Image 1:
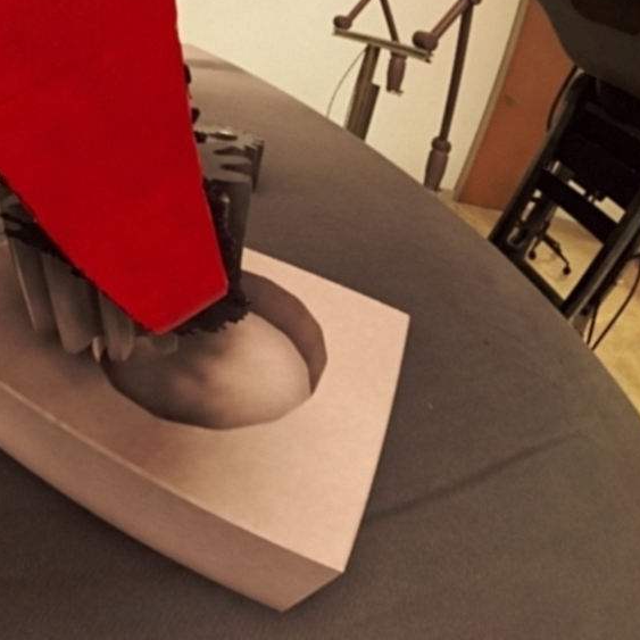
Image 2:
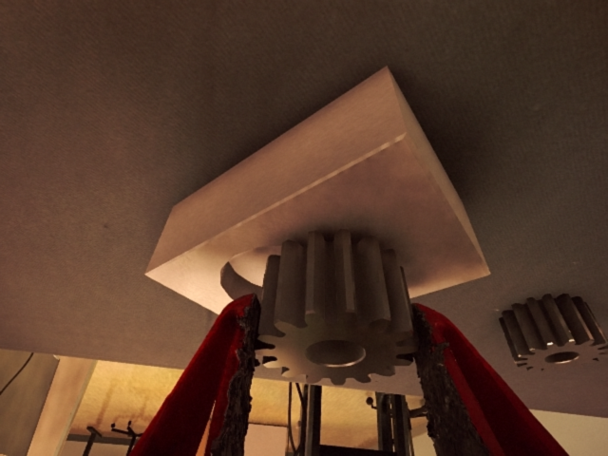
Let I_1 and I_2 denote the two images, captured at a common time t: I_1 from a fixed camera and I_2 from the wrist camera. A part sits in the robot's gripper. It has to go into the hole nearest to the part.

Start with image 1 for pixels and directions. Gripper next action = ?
Tilt the part's back end 3.0° to the right, pivoting on its leading end. Shift the part 16 mm to the right and 10 mm nearer to the camera. Then push it straight in.
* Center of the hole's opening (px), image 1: (212, 329)
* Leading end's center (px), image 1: (130, 281)
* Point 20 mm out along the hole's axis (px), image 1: (227, 235)
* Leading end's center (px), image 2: (332, 275)
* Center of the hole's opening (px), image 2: (284, 286)
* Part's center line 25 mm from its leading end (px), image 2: (335, 353)
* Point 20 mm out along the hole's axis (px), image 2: (279, 343)
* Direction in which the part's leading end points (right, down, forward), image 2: [0.04, -0.71, 0.71]
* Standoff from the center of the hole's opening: 2 mm
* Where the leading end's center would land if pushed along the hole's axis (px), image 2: (332, 269)
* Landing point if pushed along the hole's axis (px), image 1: (130, 291)
